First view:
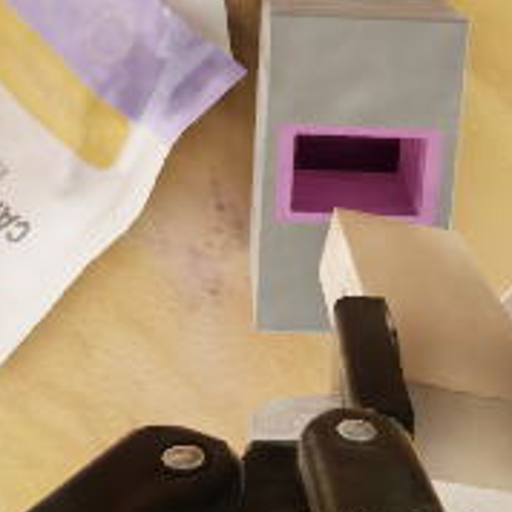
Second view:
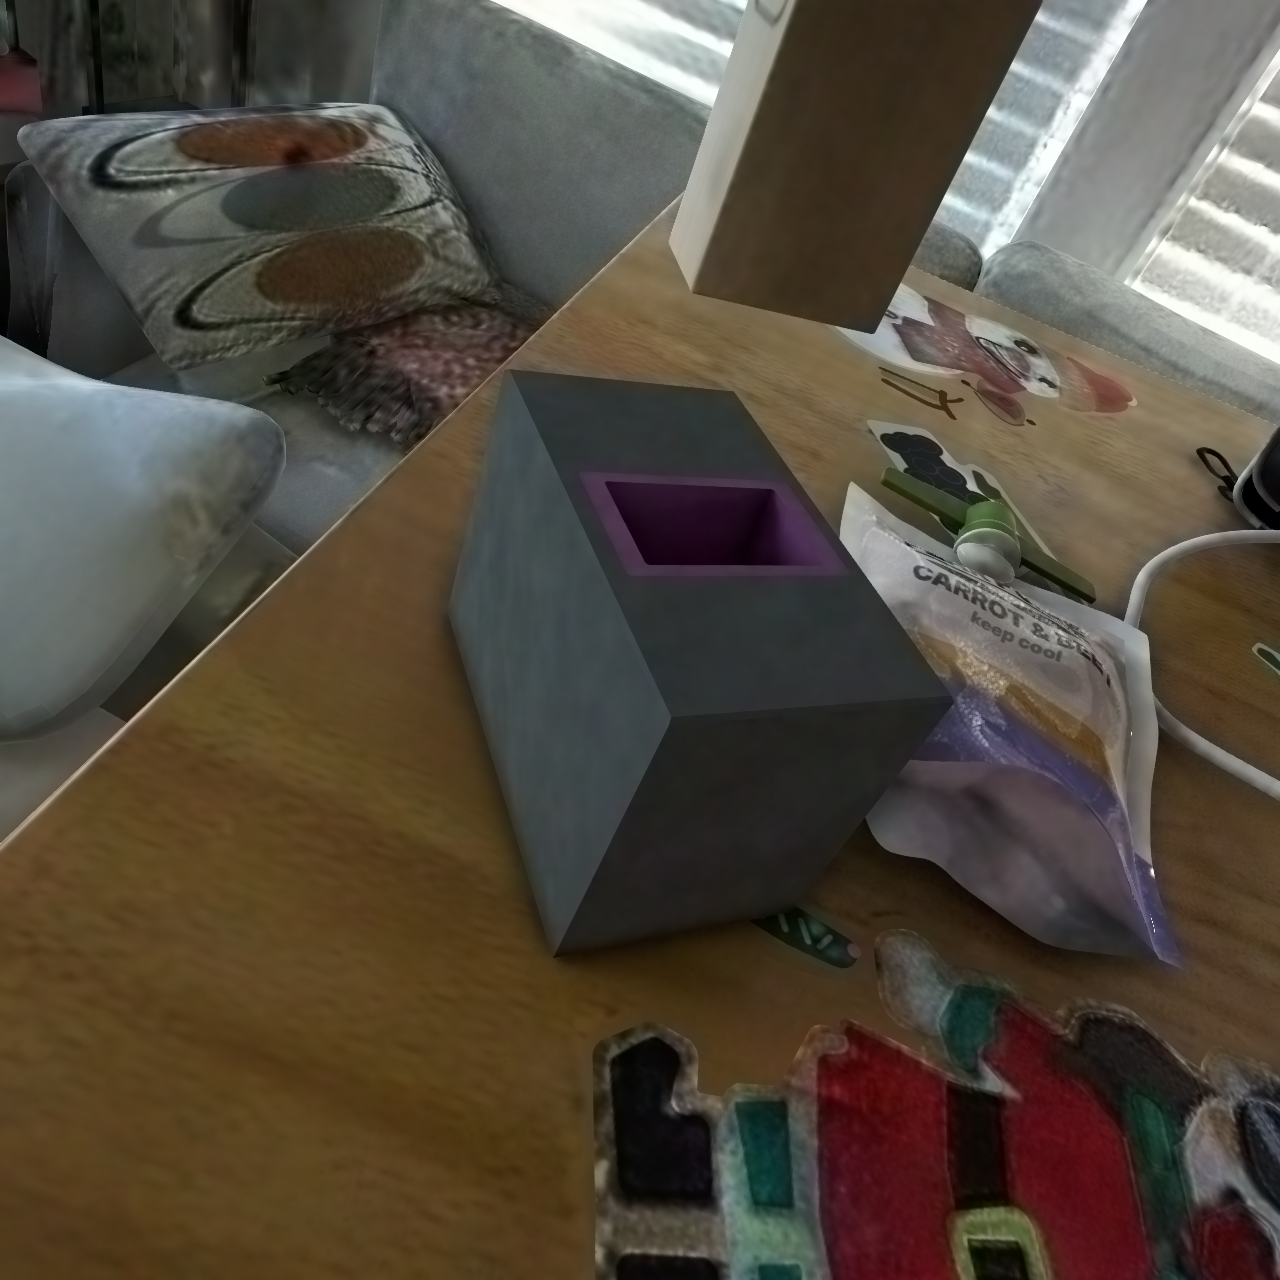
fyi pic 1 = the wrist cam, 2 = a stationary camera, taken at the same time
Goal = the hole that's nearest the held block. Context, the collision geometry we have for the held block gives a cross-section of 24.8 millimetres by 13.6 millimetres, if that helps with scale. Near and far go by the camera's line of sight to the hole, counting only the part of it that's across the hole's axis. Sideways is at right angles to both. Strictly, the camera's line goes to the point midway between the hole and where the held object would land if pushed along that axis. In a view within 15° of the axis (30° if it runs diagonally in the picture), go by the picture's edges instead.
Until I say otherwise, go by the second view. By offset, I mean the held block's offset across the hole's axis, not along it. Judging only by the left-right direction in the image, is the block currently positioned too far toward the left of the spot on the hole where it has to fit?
Yes
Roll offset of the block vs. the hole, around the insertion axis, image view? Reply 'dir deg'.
cw 9.6
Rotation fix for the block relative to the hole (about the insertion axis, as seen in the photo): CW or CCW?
CCW
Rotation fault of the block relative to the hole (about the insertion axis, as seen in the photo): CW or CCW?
CW
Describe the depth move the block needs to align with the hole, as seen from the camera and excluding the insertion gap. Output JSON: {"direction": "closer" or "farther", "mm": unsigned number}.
{"direction": "closer", "mm": 3.3}
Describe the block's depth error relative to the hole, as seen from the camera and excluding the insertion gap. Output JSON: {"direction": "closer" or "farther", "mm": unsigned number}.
{"direction": "farther", "mm": 3.3}
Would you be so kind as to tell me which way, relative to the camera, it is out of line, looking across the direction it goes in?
Away from the camera
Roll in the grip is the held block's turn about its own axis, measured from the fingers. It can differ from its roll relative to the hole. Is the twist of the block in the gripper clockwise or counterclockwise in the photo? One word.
clockwise
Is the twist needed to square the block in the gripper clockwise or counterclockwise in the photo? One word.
counterclockwise
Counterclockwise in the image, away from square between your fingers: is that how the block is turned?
No
